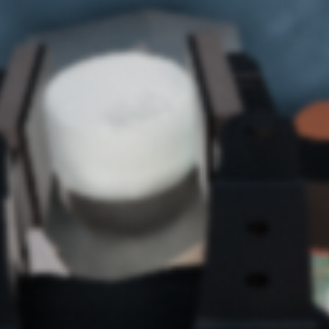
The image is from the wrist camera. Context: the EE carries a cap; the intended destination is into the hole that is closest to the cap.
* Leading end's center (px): x=125, y=154
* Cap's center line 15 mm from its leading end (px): x=117, y=93
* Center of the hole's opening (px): x=129, y=171
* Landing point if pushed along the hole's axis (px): x=130, y=170
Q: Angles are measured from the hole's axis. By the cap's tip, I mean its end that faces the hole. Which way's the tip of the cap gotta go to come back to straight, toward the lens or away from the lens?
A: Away
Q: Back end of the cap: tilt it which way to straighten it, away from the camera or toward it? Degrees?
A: Toward the camera, 23.1°
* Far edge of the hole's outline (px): x=112, y=114
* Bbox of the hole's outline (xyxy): [58, 111, 201, 238]
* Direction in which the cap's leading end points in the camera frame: [0.07, 0.91, 0.40]
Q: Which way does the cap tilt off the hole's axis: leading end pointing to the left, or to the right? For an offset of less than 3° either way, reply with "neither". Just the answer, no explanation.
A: Left
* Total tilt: 24.3°
